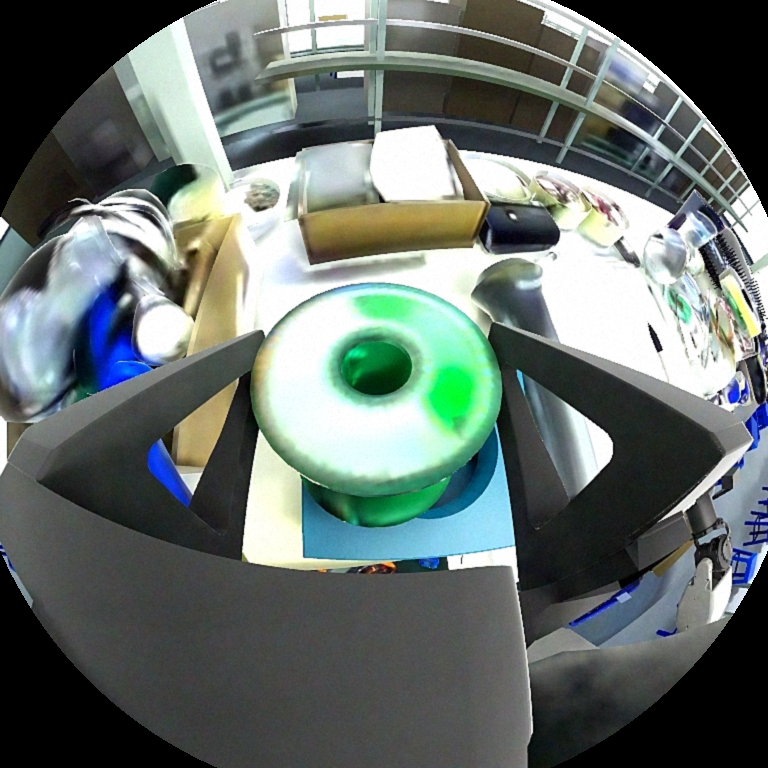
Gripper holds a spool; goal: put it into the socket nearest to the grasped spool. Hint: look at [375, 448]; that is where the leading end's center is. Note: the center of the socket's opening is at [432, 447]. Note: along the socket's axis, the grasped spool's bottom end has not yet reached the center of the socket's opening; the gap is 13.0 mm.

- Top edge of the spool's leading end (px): [376, 381]
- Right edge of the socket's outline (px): [498, 445]
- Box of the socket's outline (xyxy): [359, 378, 498, 519]
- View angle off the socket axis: 12°

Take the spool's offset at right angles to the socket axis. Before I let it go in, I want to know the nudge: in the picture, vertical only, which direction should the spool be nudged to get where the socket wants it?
Up

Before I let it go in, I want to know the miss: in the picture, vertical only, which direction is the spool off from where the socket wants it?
Down

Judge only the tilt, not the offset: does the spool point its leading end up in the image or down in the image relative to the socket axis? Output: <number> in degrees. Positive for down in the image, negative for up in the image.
16

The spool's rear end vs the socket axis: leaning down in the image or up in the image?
Up

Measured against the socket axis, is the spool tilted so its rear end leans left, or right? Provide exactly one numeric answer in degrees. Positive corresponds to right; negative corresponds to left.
-1
